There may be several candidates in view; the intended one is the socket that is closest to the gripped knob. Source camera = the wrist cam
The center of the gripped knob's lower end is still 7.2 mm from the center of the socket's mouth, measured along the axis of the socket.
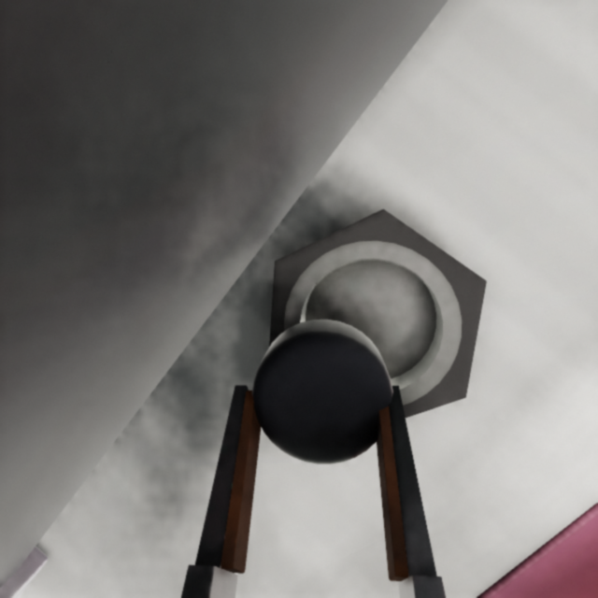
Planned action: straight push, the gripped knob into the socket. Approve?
No. Swing the gripped knob's rear end 5° to the left, pivoting on its leading end. Shift the gripped knob 13.3 mm to the right and 18.7 mm toward the viewer. Then guide it straight in.

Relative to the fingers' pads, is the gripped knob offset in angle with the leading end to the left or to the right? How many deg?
0°
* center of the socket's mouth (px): (369, 328)
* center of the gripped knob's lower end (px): (322, 378)
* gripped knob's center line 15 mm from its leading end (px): (321, 397)
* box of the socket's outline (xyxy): [300, 258, 442, 394]
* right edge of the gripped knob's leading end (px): (385, 388)
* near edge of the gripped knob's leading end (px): (331, 318)
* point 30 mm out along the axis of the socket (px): (370, 356)
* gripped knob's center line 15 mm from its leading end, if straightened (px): (317, 397)
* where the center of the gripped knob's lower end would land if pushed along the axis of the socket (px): (325, 371)
